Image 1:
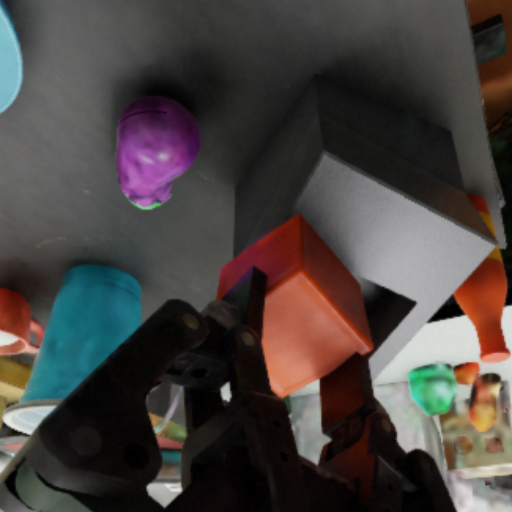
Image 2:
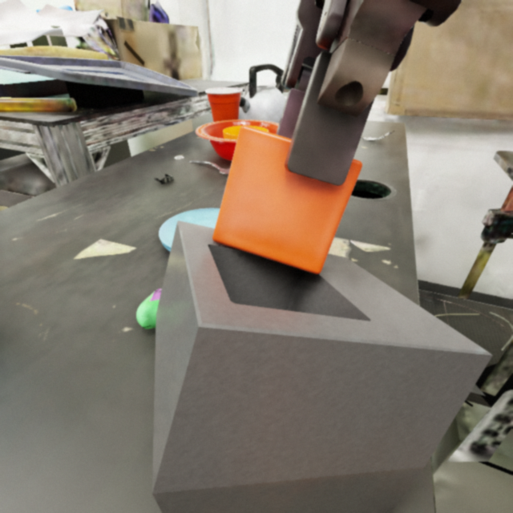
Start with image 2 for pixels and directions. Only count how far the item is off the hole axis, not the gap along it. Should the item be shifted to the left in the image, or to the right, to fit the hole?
It should be shifted to the right.
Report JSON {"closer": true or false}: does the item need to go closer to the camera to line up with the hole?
{"closer": true}
